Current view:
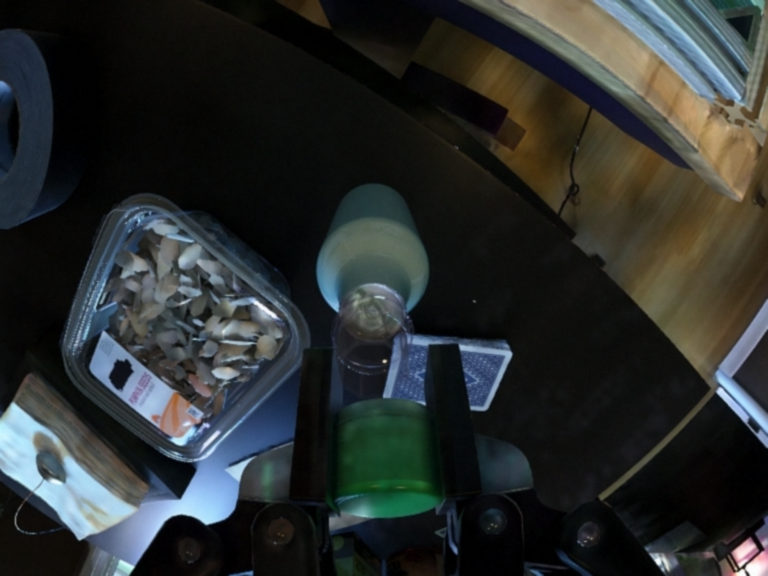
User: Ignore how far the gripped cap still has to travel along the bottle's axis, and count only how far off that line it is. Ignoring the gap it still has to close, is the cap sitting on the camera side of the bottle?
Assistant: No
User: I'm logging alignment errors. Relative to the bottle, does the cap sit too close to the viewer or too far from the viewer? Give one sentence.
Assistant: It sits too far from the viewer.
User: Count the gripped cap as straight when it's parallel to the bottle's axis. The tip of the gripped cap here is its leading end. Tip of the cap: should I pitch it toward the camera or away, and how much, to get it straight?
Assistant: Away, 17°
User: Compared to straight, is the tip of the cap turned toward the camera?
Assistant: Yes
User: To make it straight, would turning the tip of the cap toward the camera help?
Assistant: No
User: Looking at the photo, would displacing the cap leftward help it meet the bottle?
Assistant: Yes
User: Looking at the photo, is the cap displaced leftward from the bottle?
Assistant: No
